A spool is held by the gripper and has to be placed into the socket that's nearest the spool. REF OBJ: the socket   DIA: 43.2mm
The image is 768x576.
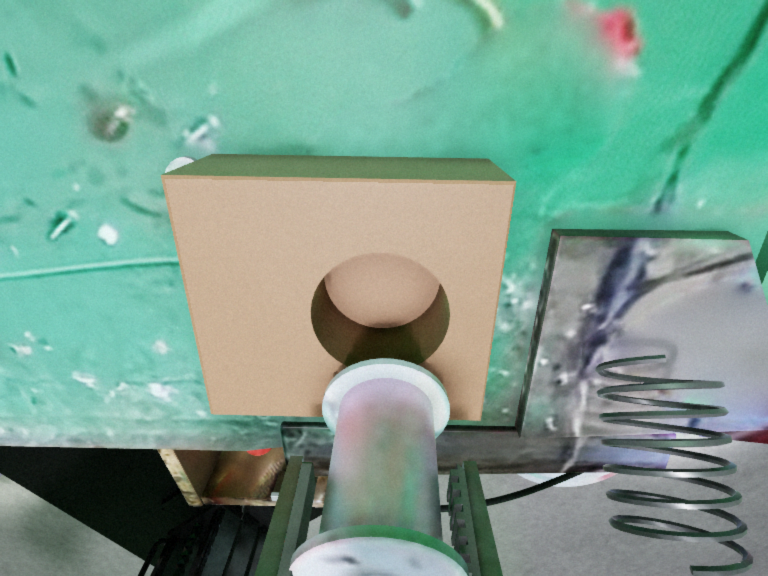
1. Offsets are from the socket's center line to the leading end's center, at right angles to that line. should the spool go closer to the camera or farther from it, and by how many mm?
closer to the camera, 31.4 mm

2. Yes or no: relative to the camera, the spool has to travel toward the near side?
Yes

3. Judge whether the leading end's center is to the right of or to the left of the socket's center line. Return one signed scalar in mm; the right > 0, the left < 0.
2.7

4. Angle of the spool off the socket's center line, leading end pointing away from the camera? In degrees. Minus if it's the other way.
-5

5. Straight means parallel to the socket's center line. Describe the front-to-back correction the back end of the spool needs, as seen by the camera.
Leaning toward the camera
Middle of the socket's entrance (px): (380, 317)
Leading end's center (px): (385, 406)
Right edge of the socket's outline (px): (449, 319)
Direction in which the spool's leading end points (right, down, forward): [0.03, -0.52, 0.86]
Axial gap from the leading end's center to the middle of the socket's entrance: 4.7 mm
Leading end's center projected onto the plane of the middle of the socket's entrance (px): (386, 397)
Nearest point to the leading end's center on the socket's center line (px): (379, 325)
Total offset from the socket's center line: 31.5 mm
